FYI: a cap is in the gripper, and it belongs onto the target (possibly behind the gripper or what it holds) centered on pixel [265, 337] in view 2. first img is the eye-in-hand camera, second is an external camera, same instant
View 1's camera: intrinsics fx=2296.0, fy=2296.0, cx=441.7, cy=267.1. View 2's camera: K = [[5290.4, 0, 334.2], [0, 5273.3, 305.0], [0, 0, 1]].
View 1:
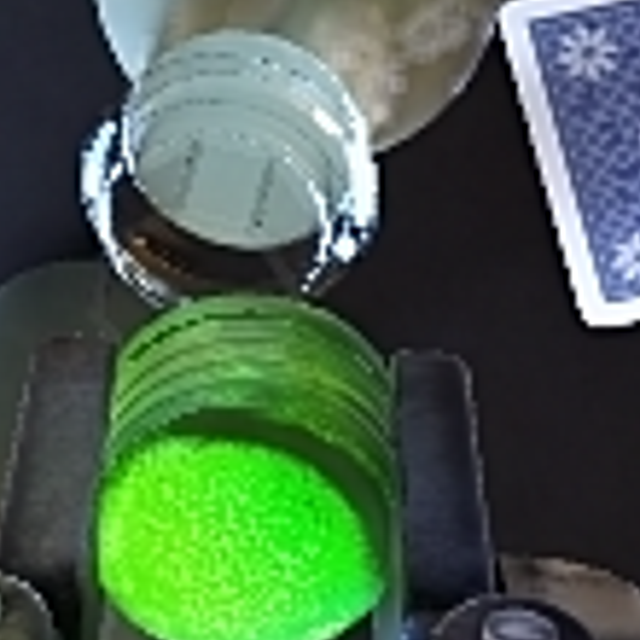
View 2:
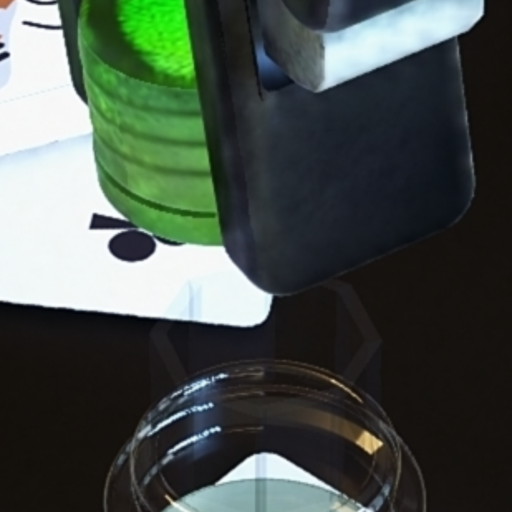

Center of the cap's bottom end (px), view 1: (249,420)
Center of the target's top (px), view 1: (195,302)
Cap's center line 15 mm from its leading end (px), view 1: (245,522)
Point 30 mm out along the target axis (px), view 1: (134,503)
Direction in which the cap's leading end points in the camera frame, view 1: [-0.05, -0.49, 0.87]
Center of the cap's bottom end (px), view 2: (242,159)
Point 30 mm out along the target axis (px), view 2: (266,81)
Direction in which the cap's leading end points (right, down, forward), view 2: [0.10, 0.78, 0.62]
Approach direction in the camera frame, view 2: [-0.01, 0.73, 0.68]
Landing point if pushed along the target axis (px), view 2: (242,283)
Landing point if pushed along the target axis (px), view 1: (273,325)
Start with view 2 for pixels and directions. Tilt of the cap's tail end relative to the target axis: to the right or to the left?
Left
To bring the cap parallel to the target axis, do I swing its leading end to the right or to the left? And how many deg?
Left, 6°
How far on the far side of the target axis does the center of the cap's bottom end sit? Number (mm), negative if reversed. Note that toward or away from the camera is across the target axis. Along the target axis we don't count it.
7
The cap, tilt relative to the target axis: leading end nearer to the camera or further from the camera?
Nearer
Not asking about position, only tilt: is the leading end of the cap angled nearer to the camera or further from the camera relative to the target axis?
Nearer
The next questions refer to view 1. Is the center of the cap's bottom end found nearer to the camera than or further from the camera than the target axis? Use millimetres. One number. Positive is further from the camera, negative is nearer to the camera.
0
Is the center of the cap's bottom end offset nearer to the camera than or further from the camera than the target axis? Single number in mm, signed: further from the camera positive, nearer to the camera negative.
0
